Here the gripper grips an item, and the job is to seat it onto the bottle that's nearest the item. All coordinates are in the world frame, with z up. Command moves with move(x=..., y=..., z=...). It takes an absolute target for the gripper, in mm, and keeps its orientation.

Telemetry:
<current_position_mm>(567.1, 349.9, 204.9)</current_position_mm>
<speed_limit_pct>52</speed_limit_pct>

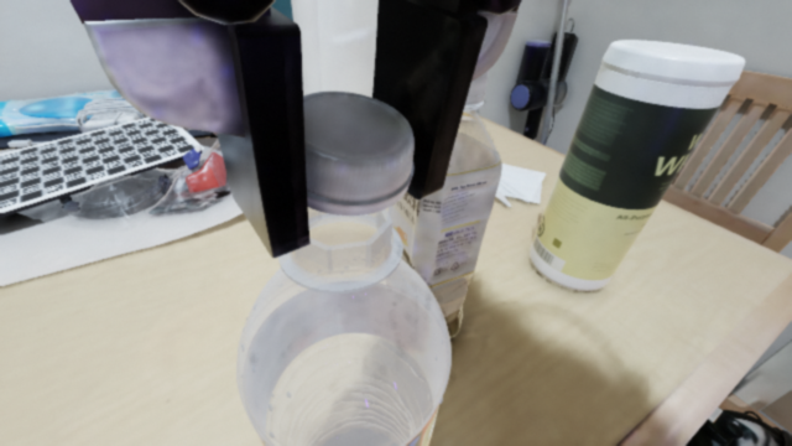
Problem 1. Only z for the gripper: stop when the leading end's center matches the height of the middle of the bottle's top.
move(x=567.1, y=349.9, z=193.1)
